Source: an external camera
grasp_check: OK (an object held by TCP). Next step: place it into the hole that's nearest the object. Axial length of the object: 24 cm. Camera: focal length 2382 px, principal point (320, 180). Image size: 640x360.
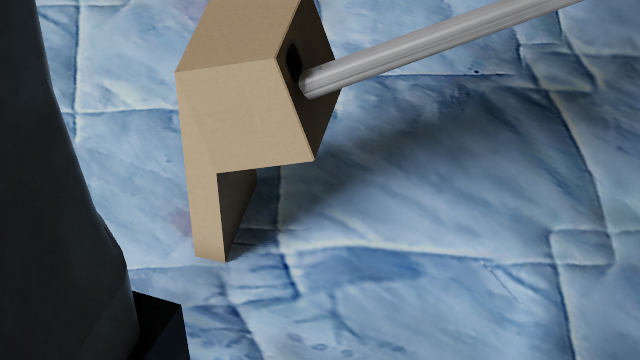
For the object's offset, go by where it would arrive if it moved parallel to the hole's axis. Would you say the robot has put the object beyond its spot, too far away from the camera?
Yes

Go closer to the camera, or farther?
Closer.

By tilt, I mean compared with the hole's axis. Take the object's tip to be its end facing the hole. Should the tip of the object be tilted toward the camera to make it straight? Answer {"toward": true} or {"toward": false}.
{"toward": true}

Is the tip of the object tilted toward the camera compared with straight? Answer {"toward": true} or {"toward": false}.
{"toward": false}

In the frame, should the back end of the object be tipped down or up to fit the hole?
down

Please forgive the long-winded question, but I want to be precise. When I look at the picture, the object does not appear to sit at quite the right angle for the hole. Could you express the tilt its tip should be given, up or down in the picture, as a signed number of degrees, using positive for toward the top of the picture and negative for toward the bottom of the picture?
+10.9°

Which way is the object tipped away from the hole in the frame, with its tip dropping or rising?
dropping

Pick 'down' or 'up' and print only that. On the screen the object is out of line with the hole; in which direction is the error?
down

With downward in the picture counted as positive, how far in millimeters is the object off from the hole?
+7.0 mm
